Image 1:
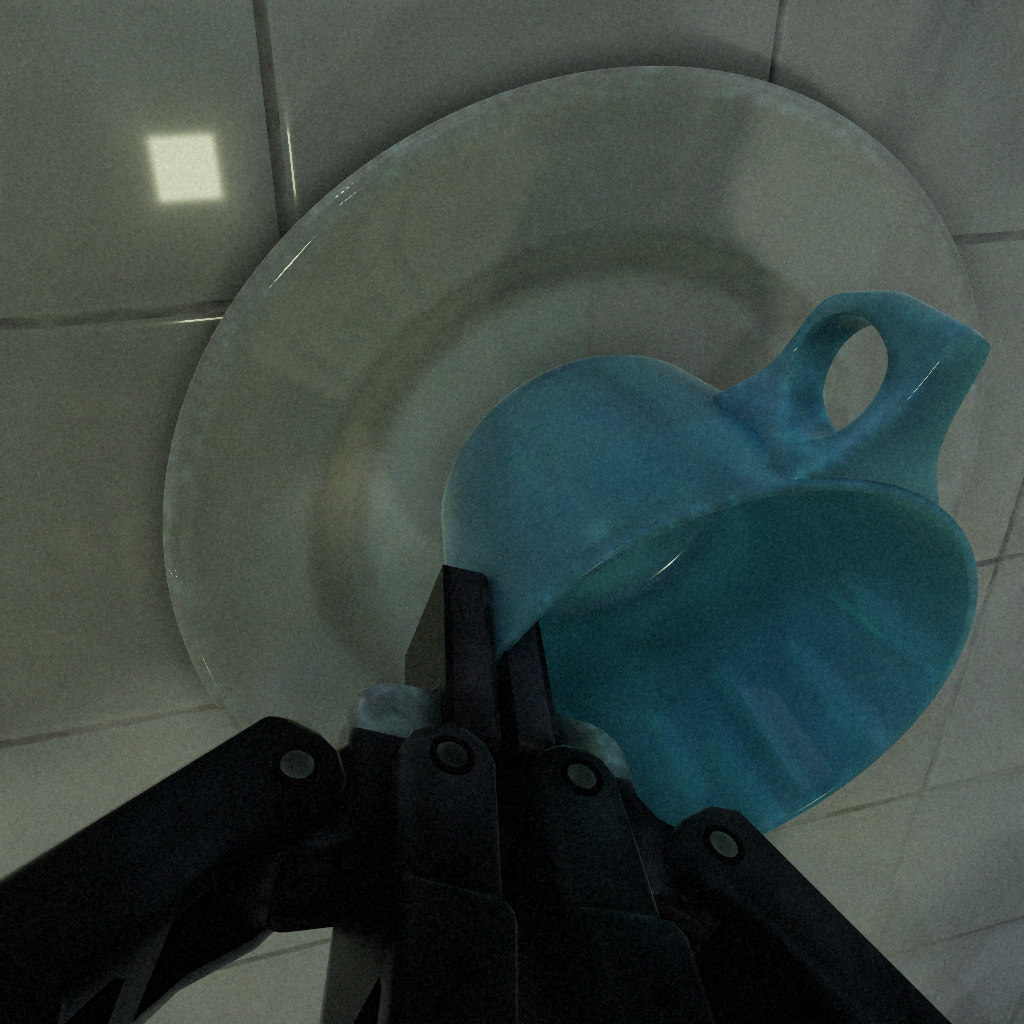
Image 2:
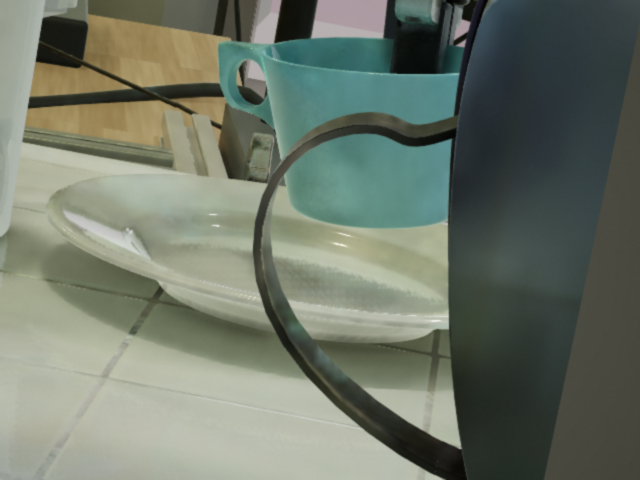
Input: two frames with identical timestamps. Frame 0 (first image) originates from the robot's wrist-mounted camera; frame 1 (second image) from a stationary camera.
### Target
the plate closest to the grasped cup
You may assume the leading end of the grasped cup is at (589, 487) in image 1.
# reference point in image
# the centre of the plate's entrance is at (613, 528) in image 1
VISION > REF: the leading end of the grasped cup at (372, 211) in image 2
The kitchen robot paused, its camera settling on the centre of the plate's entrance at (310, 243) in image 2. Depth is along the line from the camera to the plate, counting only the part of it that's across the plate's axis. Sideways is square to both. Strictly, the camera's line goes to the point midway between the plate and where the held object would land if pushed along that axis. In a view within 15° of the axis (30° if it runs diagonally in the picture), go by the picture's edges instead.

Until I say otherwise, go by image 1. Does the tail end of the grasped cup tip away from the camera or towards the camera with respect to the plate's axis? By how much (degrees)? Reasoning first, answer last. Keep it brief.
If it were straight, the grasped cup would be seen about 37° from end-on
It's seen about 43° from end-on
Its tail end leans 43 - 37 = 6° away from the camera, so its leading end points towards the camera
=> 6° away
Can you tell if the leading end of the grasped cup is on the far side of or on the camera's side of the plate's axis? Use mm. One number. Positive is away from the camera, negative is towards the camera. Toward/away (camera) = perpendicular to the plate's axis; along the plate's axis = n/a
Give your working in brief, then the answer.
Image 1: leading end at (589, 487), plate at (613, 528)
Image 2: leading end at (372, 211), plate at (310, 243)
Let g be the gap along the axis, d the offset away from image 1's camera, and s the offset to the right in image 1
s ≈ 0.9 mm
In image 1 it looks -10.4 mm out along the axis: 0.63 g + 0.77 d = -10.4
In image 2 it looks 17.4 mm out along the axis: 0.98 g - 0.11 d - 0.19 s = 17.4
Solving: g = 15.0 mm, d = -25.8 mm
=> -25.8
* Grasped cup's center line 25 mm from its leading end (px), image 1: (634, 558)
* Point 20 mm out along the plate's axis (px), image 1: (645, 573)
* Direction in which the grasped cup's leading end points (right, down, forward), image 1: [-0.31, -0.59, 0.75]
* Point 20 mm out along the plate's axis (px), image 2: (319, 195)
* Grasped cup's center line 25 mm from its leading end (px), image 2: (376, 151)
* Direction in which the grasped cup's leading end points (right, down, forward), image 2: [-0.06, 0.97, 0.24]
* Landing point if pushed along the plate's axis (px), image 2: (366, 246)
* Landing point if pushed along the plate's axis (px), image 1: (566, 456)
